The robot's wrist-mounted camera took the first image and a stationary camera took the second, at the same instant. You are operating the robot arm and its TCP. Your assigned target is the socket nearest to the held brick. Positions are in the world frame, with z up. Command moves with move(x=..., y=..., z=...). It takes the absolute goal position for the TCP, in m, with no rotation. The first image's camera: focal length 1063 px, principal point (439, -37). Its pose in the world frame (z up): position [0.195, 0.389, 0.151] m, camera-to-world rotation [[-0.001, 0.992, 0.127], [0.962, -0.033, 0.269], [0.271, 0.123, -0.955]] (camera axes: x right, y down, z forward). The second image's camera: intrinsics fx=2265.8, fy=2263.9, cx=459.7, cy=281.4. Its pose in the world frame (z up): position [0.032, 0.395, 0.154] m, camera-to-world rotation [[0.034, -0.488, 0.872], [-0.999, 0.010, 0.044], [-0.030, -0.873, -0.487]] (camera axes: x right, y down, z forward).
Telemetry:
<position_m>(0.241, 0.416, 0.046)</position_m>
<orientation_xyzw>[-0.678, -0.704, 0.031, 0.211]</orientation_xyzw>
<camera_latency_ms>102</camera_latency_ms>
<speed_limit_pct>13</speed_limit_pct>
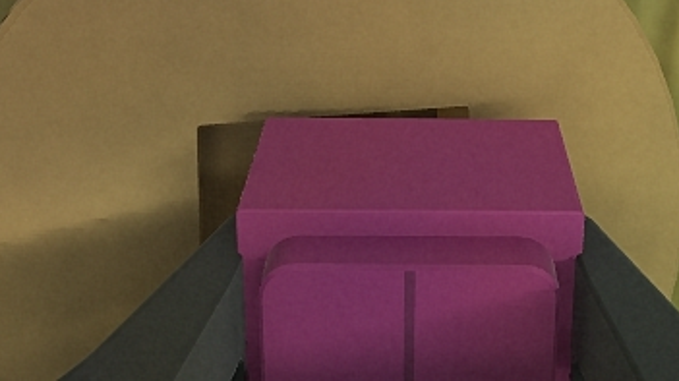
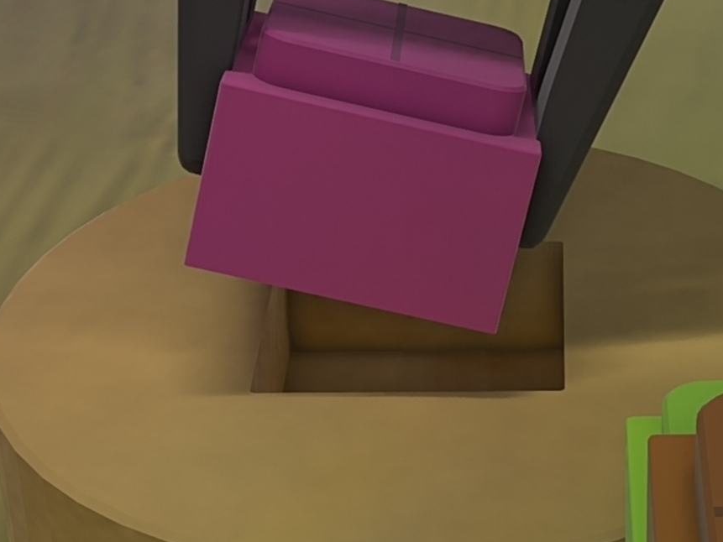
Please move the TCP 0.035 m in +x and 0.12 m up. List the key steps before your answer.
Now at (0.241, 0.416, 0.046)
Move by (0.035, 0.000, 0.120)
x: 0.241 + 0.035 = 0.276
y: 0.416 + 0.000 = 0.416
z: 0.046 + 0.120 = 0.166
Answer: move(x=0.276, y=0.416, z=0.166)

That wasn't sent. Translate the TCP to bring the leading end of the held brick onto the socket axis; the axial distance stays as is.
move(x=0.244, y=0.410, z=0.046)
